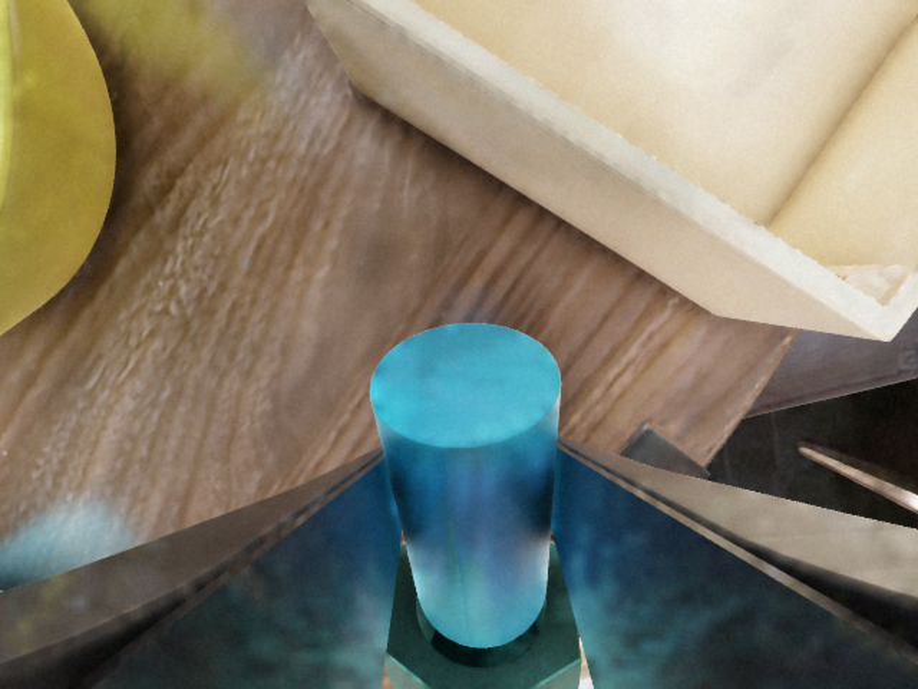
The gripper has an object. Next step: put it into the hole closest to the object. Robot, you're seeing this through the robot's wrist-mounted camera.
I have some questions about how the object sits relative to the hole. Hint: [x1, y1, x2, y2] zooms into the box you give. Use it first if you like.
[230, 199, 720, 689]
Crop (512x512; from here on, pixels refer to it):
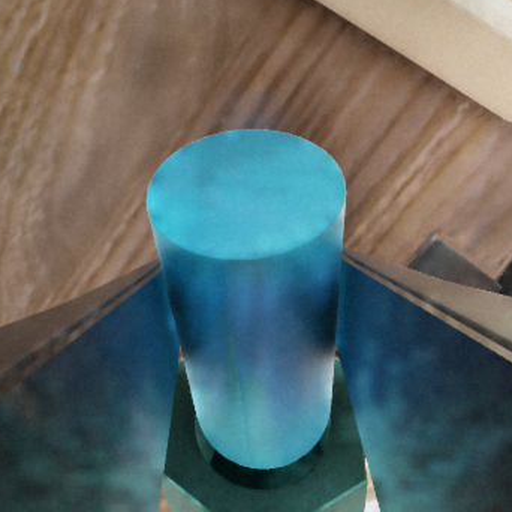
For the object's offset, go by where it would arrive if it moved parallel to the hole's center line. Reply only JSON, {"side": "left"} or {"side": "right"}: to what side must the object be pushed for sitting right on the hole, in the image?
{"side": "left"}
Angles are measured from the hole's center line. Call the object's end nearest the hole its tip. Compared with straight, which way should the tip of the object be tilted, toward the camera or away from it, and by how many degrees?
Toward the camera, 3°
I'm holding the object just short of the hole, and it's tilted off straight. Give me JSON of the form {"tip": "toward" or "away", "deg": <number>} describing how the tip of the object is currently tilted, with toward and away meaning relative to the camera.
{"tip": "away", "deg": 3}
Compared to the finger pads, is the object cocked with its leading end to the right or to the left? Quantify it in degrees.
1° right
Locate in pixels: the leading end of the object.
[262, 395]
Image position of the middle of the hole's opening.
[261, 413]
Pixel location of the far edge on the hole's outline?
[255, 354]
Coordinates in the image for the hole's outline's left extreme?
[194, 421]
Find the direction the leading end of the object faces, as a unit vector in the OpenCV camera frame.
[0.07, 0.81, 0.58]
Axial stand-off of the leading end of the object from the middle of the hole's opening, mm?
6.7 mm
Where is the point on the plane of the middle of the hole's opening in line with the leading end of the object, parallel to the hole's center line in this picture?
[264, 413]
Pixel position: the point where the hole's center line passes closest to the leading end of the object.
[259, 396]
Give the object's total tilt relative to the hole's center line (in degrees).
3
